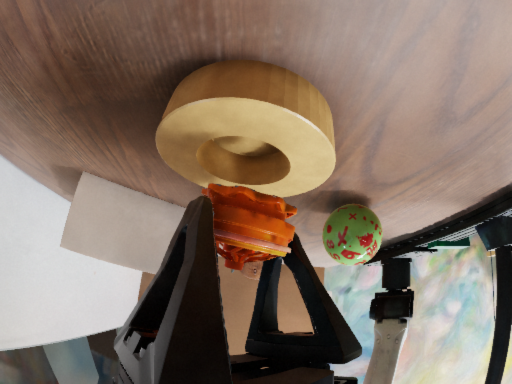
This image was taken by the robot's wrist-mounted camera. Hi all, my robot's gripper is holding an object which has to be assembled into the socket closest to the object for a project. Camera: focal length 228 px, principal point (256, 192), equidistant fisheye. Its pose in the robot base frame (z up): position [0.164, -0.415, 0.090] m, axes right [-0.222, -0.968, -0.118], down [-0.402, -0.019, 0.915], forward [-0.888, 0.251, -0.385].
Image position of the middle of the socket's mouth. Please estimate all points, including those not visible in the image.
(242, 164)
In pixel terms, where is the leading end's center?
(249, 200)
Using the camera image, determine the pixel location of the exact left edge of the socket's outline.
(196, 158)
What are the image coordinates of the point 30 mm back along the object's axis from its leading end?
(235, 257)
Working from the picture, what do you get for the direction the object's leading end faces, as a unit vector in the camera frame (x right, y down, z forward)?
[0.22, -0.94, 0.25]
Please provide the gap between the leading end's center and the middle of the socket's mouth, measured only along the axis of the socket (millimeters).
22 mm
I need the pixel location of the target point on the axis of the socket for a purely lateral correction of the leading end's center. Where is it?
(237, 200)
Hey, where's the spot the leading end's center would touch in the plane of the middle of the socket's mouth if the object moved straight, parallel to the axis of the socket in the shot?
(254, 163)
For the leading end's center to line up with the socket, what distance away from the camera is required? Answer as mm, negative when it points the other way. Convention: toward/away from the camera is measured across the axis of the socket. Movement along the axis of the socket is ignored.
4
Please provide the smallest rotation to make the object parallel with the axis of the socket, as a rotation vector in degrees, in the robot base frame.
[8, 6, 0]
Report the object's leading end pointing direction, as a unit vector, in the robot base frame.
[0.11, -0.14, -0.98]
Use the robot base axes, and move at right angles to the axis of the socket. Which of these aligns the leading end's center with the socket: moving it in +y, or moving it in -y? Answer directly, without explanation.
+y
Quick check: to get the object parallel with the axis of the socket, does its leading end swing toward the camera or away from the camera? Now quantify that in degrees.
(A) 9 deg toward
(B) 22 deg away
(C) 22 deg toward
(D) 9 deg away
D
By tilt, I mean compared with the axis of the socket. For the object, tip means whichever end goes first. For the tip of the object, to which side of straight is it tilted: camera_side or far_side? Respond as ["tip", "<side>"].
["tip", "camera_side"]
